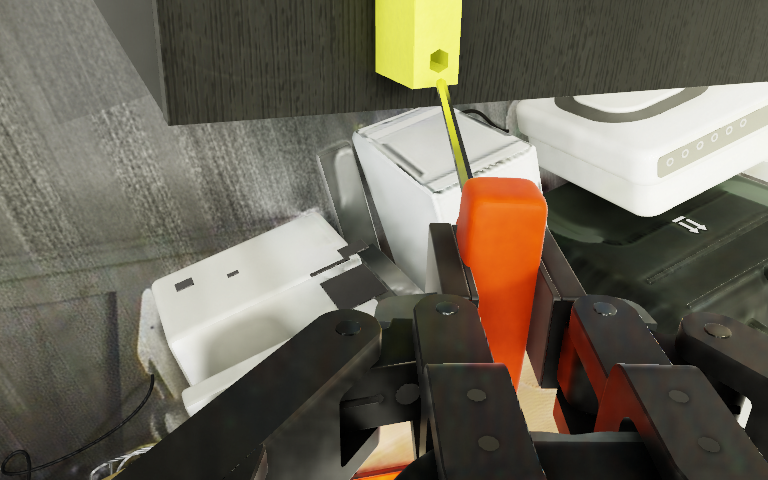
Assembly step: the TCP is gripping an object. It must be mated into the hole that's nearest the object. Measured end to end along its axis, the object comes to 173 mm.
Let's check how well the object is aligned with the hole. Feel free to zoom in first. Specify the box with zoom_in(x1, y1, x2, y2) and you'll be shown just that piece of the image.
zoom_in(390, 30, 490, 130)
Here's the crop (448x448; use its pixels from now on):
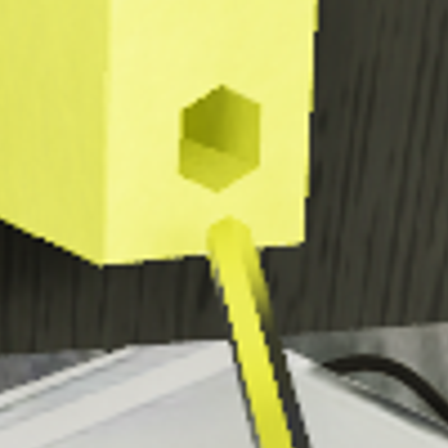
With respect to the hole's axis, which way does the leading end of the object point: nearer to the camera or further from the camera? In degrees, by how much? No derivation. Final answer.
22° further
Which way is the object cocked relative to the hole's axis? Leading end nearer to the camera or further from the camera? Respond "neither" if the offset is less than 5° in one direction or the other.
further
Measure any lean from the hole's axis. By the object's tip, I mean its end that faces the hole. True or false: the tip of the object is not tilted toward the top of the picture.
False
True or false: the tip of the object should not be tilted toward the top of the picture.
True
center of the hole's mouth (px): (219, 139)
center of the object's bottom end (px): (227, 235)
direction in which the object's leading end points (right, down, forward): [0.00, -0.53, 0.85]
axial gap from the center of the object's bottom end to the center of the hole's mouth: 5.9 mm
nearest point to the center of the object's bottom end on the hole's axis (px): (249, 150)
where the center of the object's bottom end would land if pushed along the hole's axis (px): (198, 223)
